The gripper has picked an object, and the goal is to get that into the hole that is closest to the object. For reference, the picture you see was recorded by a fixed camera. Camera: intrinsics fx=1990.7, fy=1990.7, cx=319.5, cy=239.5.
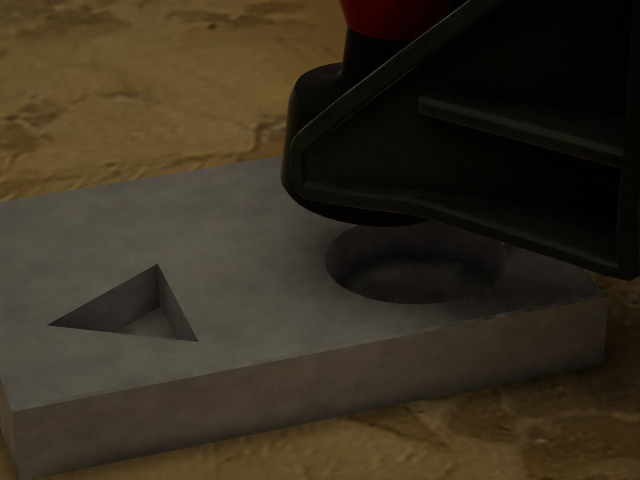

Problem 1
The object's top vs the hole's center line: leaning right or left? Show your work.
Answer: Lower end at [371, 188]
30 mm back along its center line: [387, 60]
If it were straight, that would be at [372, 62]
The difference has a component of 14.3 px right
At about 4.81 px/mm, that's 14.3 / 4.81 = 3.0 mm
Its top leans asin(3.0 / 30) = 6° that way, so its lower end points left
Answer: Right

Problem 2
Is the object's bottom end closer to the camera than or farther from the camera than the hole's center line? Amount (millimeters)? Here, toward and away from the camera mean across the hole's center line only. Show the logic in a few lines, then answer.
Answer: Lower end at [371, 188], hole at [416, 258]
Gap along the axis ≈ 19.4 mm
Pushed straight in, it lands at [370, 265]
Its miss has a component of 8.2 px closer to the camera
Scale that way ≈ 2.36 px/mm
Offset = 8.2 / 2.36 = 3.5 mm
Answer: Closer, 3.5 mm

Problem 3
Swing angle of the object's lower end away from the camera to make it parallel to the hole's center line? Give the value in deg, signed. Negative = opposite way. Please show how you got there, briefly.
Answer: If it were straight, the object would be seen about 61° from end-on
It's seen about 63° from end-on
Its top leans 63 - 61 = 2° farther from the camera, so its lower end points closer to the camera
Answer: 2

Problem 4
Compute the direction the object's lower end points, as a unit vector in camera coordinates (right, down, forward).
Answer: [-0.10, 0.87, 0.47]

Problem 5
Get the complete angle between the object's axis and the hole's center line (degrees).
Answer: 6°
